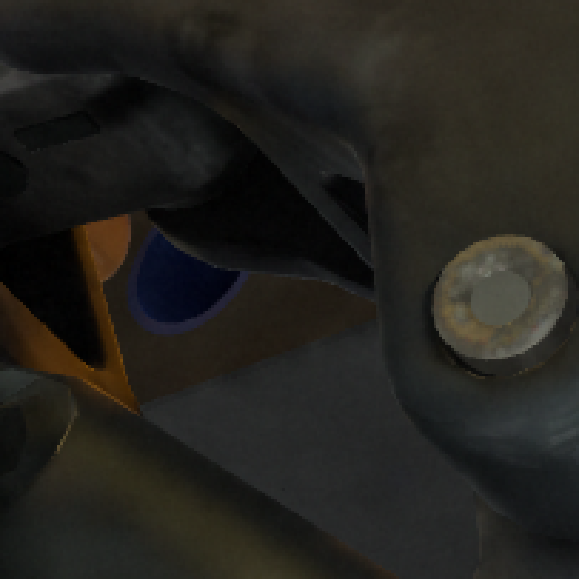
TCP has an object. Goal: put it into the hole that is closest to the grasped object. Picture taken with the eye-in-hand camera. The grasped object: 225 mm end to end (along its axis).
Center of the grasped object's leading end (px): (108, 253)
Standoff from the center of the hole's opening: 14.6 mm
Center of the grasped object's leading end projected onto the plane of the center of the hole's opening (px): (190, 343)

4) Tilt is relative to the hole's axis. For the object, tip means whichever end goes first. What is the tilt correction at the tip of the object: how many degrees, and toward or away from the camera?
10° toward the camera

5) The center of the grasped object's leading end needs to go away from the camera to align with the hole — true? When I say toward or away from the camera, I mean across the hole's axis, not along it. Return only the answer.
Yes
